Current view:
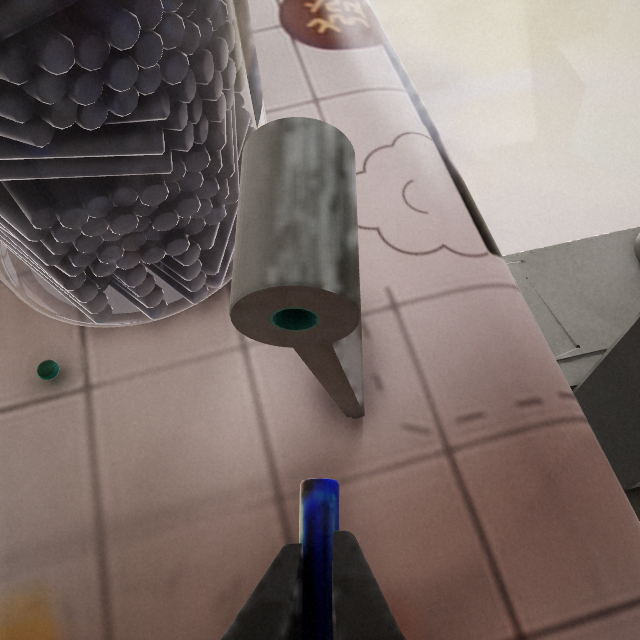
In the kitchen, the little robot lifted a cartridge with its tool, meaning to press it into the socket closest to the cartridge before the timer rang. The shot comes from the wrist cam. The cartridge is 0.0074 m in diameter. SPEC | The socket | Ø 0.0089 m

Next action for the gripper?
Tilt the cartridge's tail end 6 degrees toward the camera, pivoting on its leading end. Move the cartridge 5 mm left and 7 mm toward the camera. Then push it straight in.
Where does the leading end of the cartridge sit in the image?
[319, 480]
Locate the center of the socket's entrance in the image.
[295, 319]
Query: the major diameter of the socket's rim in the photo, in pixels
45 px
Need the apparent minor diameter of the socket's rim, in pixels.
21 px
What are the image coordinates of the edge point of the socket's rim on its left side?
[272, 319]
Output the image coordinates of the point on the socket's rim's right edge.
[317, 319]
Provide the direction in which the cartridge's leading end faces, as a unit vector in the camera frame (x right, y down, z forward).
[0.01, -0.92, 0.38]
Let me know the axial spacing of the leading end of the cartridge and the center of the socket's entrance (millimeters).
30 mm
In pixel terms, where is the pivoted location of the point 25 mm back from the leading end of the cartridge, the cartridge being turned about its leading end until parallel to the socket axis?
[319, 629]
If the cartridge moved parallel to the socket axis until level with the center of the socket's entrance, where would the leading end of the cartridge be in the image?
[320, 336]
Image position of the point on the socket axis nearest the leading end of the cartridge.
[291, 470]
